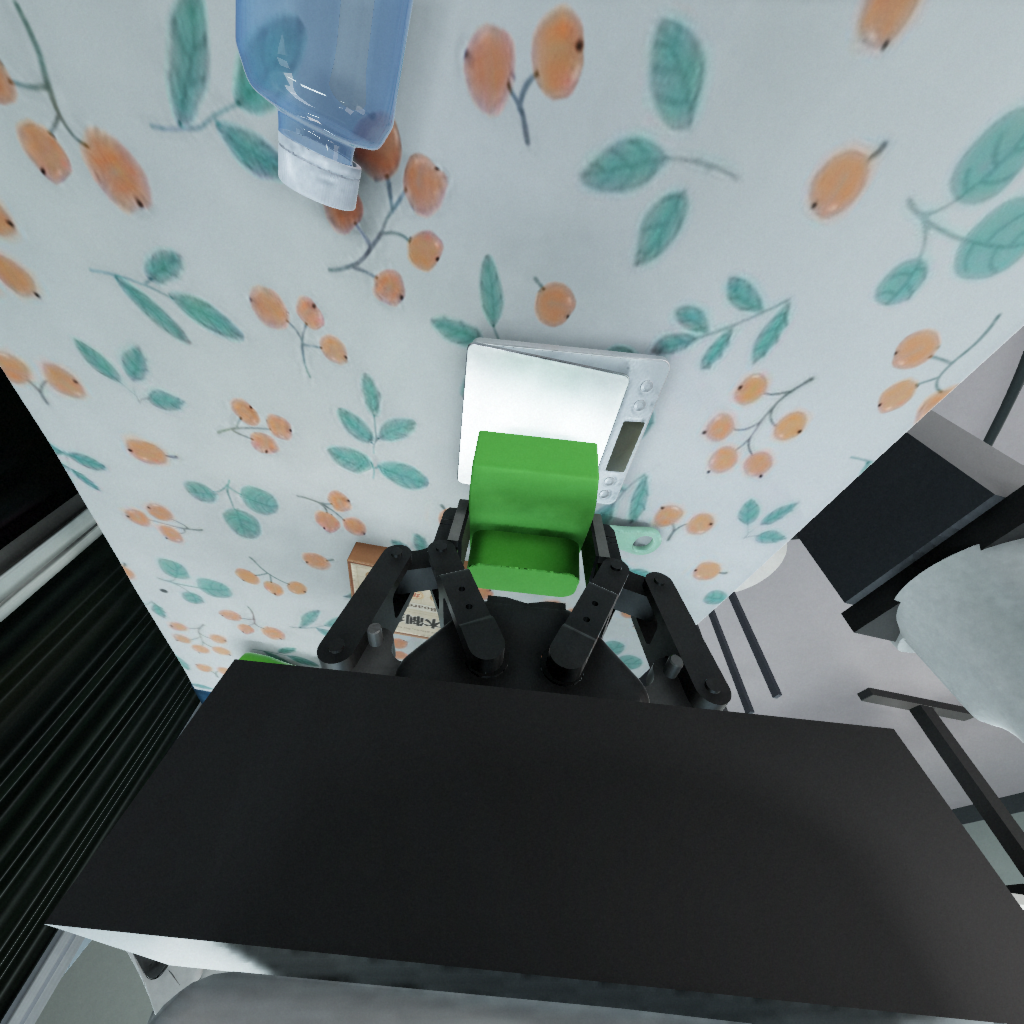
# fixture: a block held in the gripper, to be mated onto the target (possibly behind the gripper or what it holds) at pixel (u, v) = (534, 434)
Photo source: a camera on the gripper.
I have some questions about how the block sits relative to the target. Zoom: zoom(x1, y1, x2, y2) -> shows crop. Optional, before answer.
zoom(290, 280, 690, 680)
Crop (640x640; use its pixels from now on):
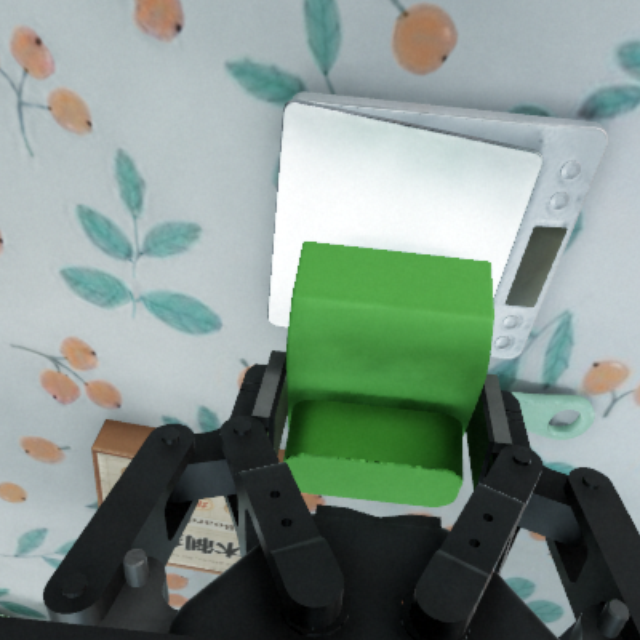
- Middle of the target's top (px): (391, 247)
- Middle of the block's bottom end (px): (387, 314)
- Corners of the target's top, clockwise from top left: (282, 98), (550, 147), (472, 359), (265, 326)
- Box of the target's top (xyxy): [265, 98, 550, 359]
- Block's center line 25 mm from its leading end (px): (382, 368)
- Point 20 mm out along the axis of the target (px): (390, 273)
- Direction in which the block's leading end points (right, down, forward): [0.09, -0.79, 0.60]
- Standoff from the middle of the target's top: 41 mm
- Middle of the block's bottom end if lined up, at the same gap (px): (389, 304)
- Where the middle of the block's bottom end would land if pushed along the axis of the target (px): (389, 257)
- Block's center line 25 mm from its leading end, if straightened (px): (385, 358)

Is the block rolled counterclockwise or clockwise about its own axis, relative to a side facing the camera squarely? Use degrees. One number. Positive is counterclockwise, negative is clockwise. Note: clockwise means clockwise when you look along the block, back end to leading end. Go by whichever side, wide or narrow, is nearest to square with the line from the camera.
-3

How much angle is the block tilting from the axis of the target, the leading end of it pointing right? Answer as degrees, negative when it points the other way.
2

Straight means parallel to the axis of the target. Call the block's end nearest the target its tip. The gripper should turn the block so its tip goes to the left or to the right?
So the tip goes to the left.

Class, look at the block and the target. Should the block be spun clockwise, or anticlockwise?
clockwise

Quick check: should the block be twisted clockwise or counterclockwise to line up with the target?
clockwise

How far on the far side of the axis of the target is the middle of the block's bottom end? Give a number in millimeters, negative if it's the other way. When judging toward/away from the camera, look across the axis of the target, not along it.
5

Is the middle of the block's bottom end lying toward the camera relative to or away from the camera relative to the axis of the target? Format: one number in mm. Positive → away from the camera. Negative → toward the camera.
5

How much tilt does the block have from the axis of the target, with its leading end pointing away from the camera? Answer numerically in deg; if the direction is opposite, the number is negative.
-12
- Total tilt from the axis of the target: 12 deg
